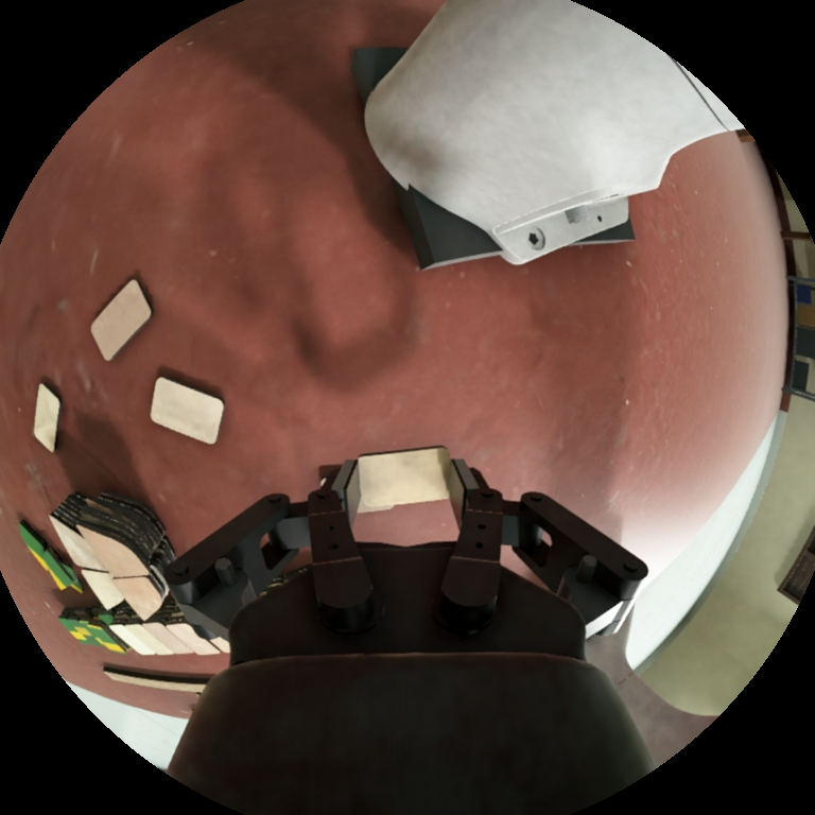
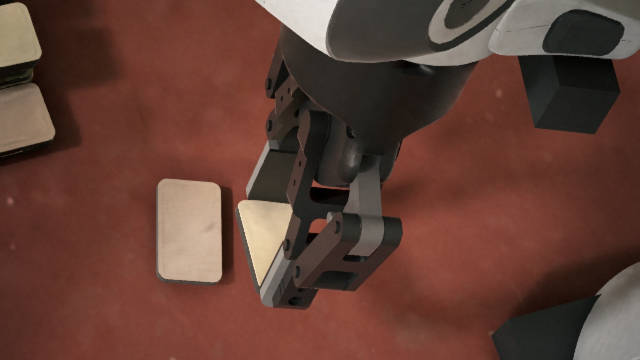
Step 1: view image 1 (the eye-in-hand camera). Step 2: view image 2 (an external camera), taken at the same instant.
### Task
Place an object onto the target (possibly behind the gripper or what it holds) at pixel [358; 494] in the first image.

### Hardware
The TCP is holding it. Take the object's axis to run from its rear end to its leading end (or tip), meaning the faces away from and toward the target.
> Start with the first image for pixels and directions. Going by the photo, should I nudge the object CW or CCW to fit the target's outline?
Nudge it 7° CW.
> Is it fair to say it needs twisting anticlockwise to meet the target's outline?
No
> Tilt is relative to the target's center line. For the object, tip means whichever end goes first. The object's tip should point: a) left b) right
a
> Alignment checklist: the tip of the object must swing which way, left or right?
left
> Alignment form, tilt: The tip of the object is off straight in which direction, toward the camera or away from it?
The tip is off straight by 10° away from the camera.
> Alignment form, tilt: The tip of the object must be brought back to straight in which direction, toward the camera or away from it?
The tip must be brought back 10° toward the camera.
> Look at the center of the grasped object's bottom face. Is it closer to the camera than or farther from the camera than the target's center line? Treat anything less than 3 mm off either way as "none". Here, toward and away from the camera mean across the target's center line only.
closer
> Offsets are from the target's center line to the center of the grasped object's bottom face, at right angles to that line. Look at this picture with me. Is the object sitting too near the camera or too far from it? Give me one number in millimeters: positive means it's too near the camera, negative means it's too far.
+21.4 mm
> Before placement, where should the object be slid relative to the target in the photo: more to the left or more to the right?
It should be slid more to the left.
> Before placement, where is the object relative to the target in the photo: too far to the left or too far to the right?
It's too far to the right.
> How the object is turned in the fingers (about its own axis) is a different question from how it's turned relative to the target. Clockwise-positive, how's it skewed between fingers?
-6°
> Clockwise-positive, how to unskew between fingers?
+6°
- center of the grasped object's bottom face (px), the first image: (404, 475)
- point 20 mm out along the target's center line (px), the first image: (363, 511)
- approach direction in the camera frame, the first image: [-0.28, -0.25, 0.93]
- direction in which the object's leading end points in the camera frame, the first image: [-0.01, -0.17, 0.99]
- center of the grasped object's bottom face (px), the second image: (275, 251)
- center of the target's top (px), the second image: (190, 229)
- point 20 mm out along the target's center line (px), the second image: (200, 213)
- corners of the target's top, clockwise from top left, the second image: (157, 177), (221, 182), (222, 283), (158, 278)
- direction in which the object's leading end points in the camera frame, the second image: [-0.34, 0.61, 0.72]
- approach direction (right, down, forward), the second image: [-0.27, 0.38, 0.88]
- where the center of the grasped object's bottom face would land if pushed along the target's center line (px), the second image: (255, 278)
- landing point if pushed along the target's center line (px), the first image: (390, 450)
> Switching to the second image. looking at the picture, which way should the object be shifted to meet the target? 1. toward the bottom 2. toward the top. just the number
2
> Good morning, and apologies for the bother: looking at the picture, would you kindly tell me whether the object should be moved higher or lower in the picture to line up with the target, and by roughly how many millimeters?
Higher, by 19.9 mm
